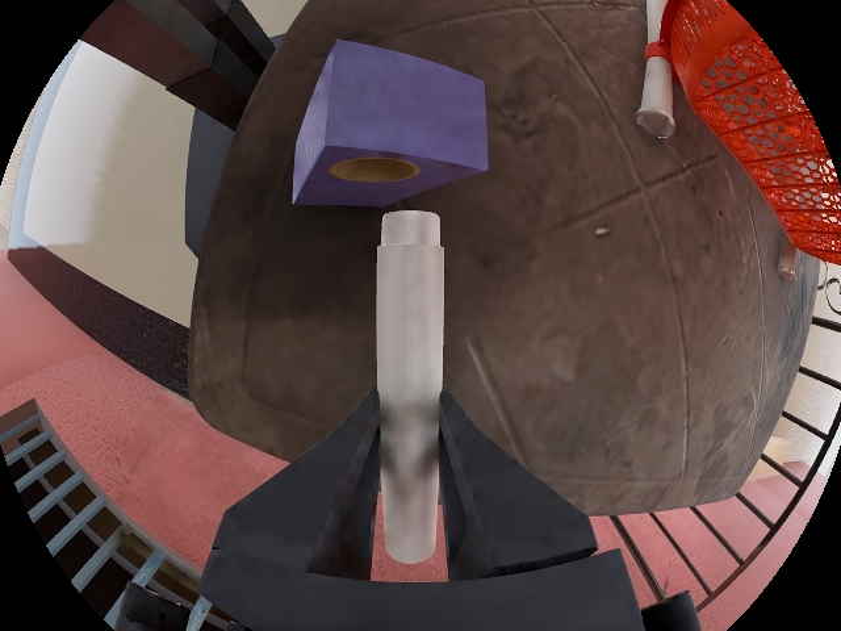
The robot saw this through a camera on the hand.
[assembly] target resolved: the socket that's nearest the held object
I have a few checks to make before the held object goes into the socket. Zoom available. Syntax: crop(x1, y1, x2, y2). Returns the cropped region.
crop(250, 90, 640, 480)
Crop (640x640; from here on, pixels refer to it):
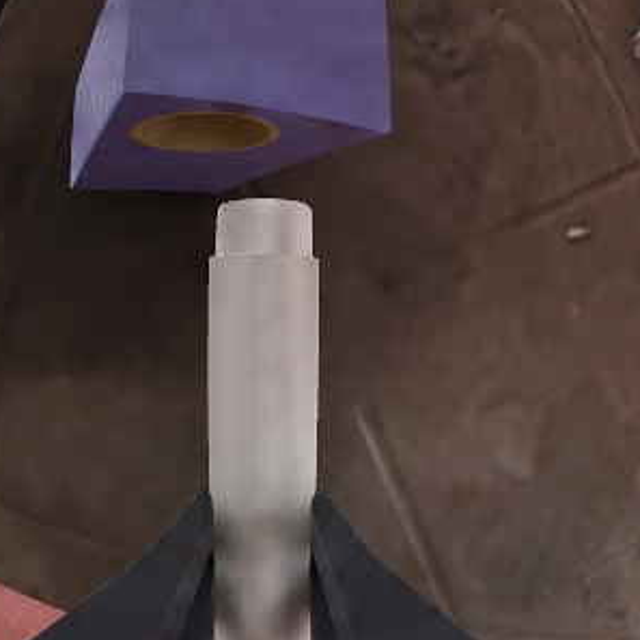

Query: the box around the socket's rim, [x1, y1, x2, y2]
[136, 113, 272, 150]

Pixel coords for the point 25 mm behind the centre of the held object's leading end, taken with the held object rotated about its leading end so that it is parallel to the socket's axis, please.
(264, 329)

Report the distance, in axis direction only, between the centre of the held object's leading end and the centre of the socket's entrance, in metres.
0.016

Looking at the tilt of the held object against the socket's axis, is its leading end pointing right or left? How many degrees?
0.5° right

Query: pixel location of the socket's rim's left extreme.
(136, 136)

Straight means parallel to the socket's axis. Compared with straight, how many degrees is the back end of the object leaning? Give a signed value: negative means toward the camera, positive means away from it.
-2.8°

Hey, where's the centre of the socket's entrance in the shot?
(204, 134)

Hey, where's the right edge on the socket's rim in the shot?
(273, 134)

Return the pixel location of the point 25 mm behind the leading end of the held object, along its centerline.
(263, 329)

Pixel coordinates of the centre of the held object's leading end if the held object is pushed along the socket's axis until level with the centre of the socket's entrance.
(265, 133)

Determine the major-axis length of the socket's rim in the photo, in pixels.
136

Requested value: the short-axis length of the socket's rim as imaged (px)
37

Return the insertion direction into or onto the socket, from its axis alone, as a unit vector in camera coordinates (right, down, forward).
[0.01, -0.98, -0.19]

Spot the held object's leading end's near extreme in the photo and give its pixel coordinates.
(268, 198)

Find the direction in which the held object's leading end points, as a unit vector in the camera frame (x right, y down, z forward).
[0.01, -0.99, -0.15]

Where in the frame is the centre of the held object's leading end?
(264, 207)

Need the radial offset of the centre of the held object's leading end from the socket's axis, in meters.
0.012
